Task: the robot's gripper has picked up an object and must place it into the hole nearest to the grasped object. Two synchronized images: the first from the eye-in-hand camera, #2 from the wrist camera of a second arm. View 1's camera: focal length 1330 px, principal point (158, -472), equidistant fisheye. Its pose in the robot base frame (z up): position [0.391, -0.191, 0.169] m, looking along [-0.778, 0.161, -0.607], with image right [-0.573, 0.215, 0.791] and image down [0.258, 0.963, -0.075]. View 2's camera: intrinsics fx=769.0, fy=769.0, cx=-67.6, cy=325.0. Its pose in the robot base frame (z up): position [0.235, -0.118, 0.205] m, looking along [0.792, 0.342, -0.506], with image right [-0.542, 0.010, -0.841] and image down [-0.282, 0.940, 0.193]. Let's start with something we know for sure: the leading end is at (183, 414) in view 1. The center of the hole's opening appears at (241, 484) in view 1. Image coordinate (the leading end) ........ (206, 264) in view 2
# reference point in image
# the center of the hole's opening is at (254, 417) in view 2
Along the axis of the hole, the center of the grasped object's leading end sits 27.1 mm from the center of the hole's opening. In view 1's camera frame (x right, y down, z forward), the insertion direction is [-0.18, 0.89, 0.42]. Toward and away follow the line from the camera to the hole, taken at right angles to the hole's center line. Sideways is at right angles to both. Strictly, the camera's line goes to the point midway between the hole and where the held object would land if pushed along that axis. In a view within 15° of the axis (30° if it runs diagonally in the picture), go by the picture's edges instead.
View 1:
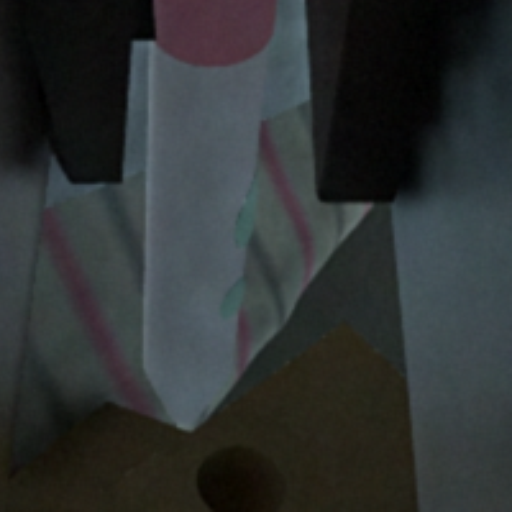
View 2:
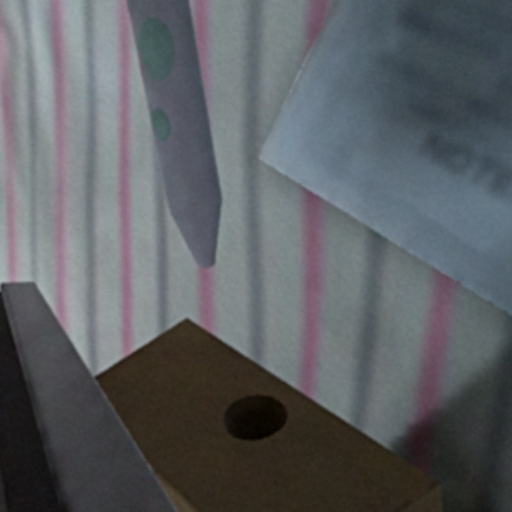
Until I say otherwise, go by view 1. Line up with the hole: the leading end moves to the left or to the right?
Right
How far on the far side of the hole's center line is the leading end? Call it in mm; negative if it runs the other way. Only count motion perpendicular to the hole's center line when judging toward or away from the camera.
-8.6
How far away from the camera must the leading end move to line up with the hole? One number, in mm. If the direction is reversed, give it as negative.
8.6
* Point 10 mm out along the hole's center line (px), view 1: (260, 453)
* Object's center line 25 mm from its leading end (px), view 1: (192, 293)
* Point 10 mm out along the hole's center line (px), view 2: (244, 379)
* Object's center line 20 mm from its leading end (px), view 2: (187, 160)
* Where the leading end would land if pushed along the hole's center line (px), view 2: (234, 371)
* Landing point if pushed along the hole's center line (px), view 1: (141, 503)
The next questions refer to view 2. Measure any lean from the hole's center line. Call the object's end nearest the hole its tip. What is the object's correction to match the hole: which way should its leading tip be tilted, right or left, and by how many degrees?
Right, 4 degrees
